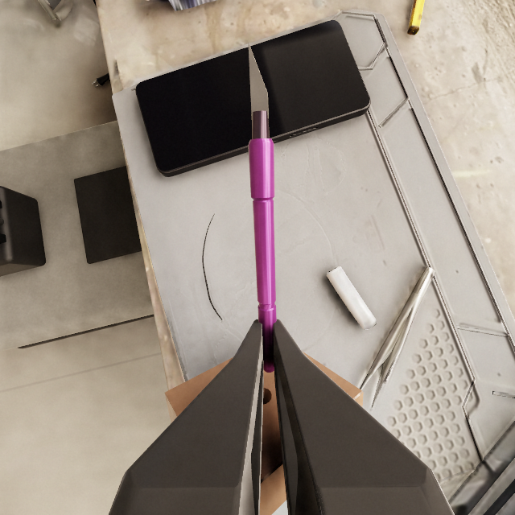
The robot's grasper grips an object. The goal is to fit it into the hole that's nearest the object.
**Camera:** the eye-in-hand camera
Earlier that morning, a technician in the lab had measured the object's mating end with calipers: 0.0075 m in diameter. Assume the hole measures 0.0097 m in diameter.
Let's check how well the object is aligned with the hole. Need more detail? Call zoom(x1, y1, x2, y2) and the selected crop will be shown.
zoom(210, 300, 340, 430)
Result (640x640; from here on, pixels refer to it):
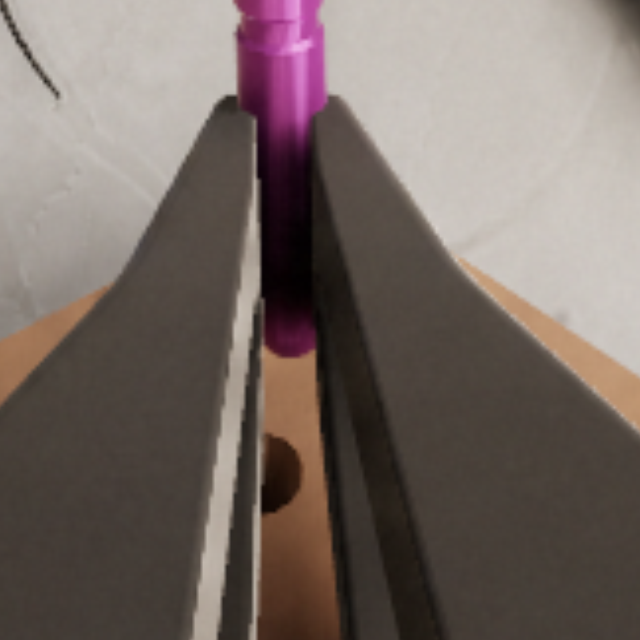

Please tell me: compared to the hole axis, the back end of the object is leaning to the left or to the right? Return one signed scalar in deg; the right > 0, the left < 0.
1

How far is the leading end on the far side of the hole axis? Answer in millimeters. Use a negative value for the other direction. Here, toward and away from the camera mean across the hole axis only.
2.4

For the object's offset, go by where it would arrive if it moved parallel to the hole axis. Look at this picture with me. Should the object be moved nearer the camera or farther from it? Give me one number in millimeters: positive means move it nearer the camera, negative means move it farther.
+2.4 mm

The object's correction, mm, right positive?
-4.5 mm

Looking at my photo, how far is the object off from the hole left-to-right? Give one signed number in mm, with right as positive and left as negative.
+4.5 mm
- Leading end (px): x=290, y=337
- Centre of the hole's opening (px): x=251, y=472
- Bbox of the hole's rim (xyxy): [197, 431, 304, 517]
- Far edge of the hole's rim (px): x=249, y=431
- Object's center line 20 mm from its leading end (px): x=284, y=149
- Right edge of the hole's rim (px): x=304, y=468
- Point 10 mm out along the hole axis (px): x=244, y=384
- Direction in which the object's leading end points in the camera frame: [0.04, 0.94, 0.33]
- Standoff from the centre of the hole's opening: 12.6 mm
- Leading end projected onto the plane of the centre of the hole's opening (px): x=297, y=448
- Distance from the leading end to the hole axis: 5.1 mm
